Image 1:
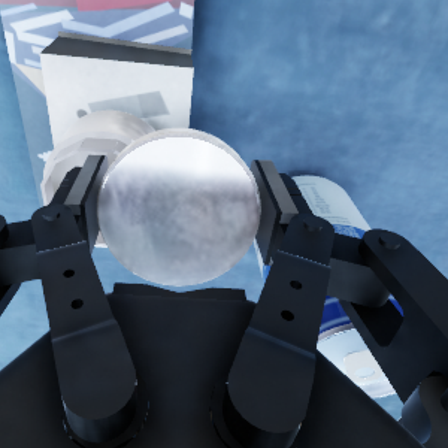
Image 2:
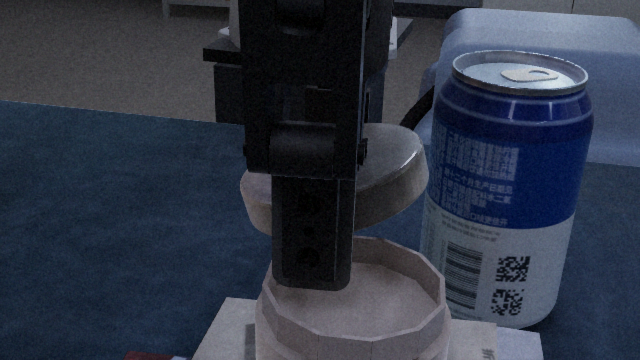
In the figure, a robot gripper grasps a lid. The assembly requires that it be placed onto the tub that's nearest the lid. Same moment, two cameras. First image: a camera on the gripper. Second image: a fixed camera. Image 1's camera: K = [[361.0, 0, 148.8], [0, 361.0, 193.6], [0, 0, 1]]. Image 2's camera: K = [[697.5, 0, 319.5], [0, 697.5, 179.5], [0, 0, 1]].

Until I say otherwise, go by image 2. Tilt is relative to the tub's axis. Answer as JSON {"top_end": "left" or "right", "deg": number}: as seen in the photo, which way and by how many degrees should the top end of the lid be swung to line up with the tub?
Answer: {"top_end": "right", "deg": 15}
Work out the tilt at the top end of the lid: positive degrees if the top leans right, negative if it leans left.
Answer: -15°
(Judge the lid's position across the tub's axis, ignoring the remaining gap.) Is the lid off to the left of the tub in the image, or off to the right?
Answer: It's off to the left.
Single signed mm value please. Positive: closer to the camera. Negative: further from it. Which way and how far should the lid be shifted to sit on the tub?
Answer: 33.1
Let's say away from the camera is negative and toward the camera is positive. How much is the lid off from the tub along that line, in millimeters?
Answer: -33.1 mm
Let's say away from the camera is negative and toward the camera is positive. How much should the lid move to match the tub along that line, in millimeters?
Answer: +33.1 mm
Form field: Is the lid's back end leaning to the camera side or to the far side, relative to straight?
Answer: The back end leans 2° to the far side.
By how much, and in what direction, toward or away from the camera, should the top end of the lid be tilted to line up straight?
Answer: 2° toward the camera
